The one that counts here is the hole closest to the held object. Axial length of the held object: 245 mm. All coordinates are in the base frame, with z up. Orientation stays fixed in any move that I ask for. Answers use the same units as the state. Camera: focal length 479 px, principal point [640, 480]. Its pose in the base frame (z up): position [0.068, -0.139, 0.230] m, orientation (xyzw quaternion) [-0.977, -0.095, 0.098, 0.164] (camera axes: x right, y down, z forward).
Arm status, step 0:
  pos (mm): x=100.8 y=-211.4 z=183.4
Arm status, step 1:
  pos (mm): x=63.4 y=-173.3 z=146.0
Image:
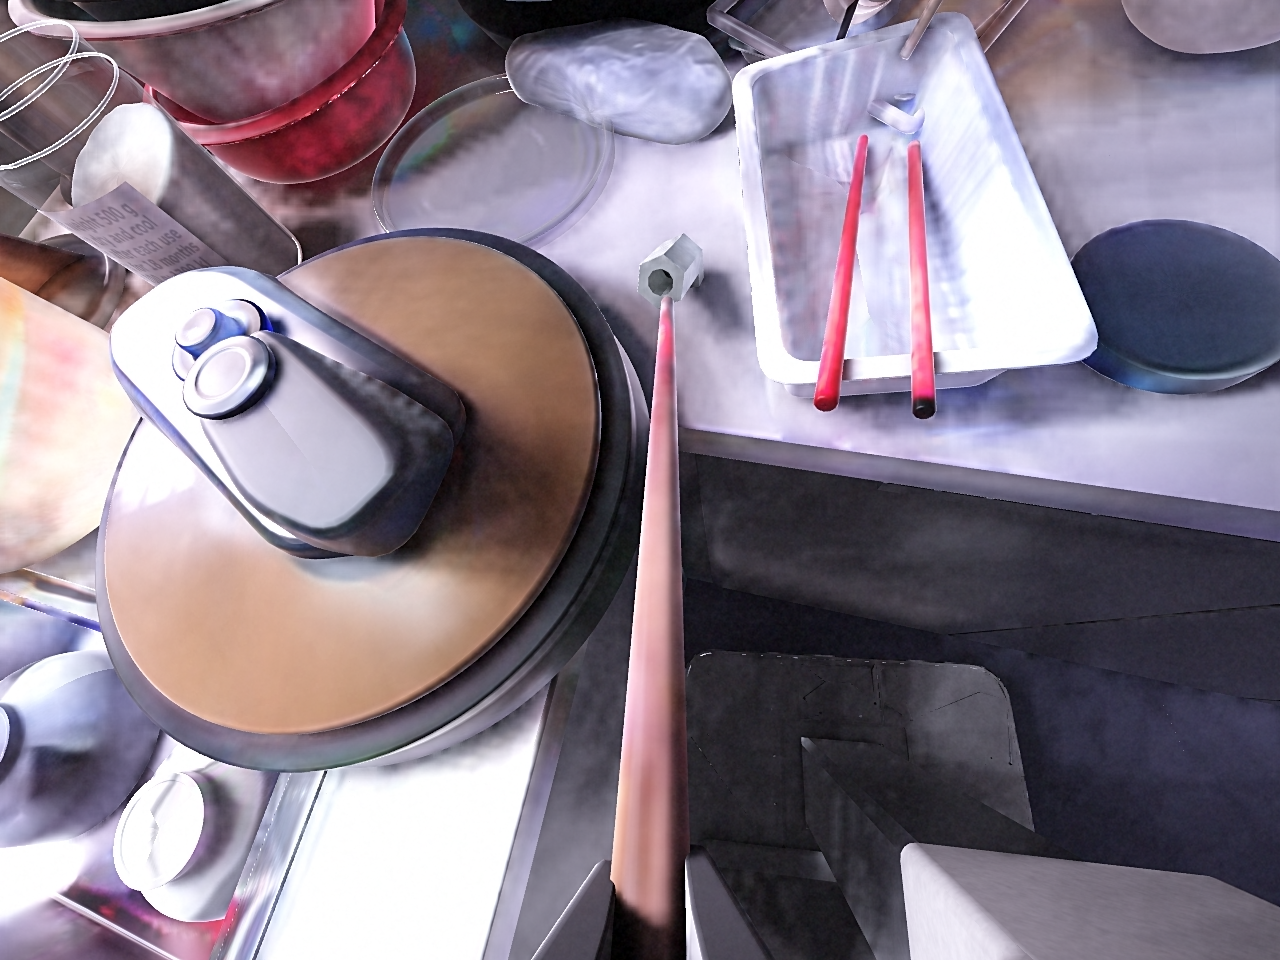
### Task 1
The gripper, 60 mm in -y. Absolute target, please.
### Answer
x=63.4 y=-233.3 z=146.0
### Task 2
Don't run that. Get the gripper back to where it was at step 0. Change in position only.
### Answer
x=37.4 y=-38.1 z=37.4
